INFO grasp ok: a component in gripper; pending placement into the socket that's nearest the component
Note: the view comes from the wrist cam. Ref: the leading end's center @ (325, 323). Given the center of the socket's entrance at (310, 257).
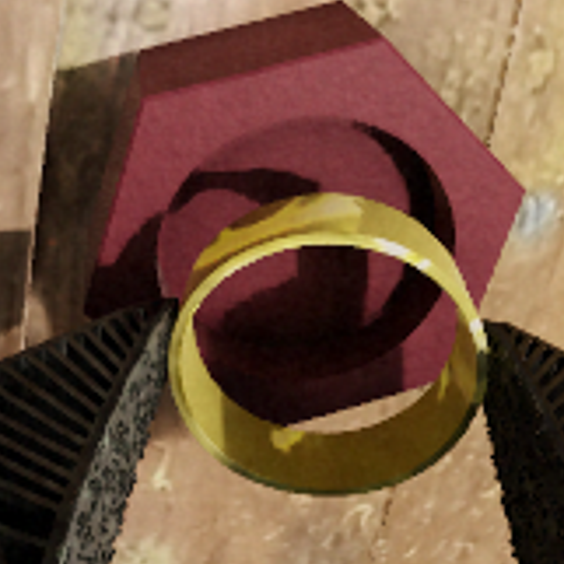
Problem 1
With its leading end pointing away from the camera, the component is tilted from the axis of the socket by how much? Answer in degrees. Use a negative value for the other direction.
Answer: +9
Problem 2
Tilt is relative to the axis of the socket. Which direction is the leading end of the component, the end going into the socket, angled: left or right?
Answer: right
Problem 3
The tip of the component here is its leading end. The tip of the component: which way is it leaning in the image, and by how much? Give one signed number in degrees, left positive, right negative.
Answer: -8°
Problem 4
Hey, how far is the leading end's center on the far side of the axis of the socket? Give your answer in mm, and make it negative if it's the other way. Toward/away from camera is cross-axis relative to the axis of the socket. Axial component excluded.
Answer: +8.5
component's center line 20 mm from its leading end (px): (328, 375)
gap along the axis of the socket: 10.1 mm
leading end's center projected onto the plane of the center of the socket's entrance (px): (314, 297)
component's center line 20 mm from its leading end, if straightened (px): (350, 383)
